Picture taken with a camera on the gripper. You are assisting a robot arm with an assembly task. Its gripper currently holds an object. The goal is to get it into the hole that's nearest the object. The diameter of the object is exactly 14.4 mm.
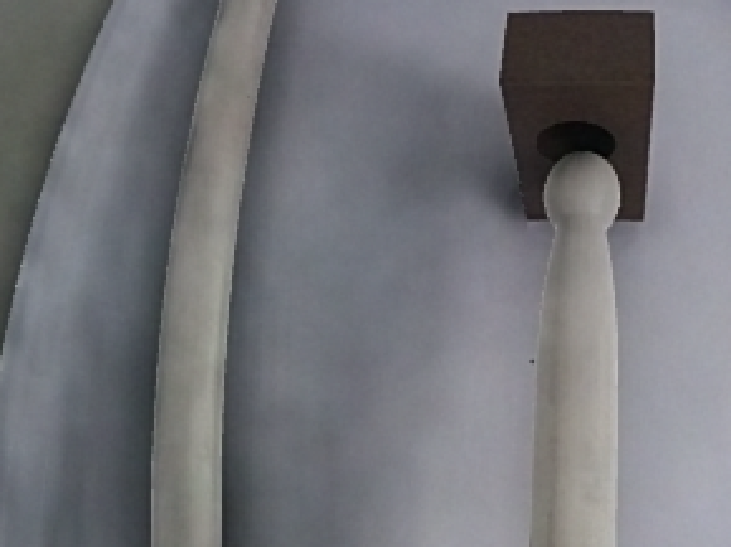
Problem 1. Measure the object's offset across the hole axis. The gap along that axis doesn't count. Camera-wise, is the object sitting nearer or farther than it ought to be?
farther
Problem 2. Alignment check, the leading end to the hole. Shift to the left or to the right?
Left
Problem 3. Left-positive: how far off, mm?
-1.6 mm
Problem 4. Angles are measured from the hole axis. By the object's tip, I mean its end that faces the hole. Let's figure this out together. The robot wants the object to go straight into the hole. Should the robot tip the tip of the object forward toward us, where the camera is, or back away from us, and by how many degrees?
Forward toward us, 4 degrees.
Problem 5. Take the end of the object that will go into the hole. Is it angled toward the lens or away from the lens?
Away from the lens
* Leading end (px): (583, 156)
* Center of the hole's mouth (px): (575, 144)
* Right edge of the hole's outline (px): (616, 145)
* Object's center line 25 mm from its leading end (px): (579, 261)
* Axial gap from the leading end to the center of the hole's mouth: 0.8 mm
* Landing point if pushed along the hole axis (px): (583, 153)
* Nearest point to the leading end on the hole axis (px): (575, 147)
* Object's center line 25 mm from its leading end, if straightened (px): (579, 265)
